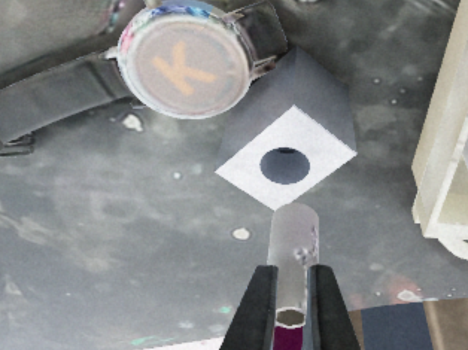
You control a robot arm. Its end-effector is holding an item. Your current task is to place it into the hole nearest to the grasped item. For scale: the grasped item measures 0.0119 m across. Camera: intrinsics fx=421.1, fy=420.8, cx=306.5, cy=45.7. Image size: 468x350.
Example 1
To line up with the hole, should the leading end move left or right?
Left
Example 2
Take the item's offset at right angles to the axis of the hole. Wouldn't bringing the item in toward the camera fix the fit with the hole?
Yes
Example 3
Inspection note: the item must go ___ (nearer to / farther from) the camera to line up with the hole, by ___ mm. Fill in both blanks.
Nearer to, 2 mm
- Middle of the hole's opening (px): (284, 166)
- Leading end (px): (295, 217)
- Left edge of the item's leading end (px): (272, 216)
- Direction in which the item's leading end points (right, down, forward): [0.02, -0.48, 0.88]
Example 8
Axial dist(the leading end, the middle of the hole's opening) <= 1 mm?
No
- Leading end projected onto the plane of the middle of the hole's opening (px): (297, 171)
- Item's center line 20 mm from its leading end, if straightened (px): (292, 294)
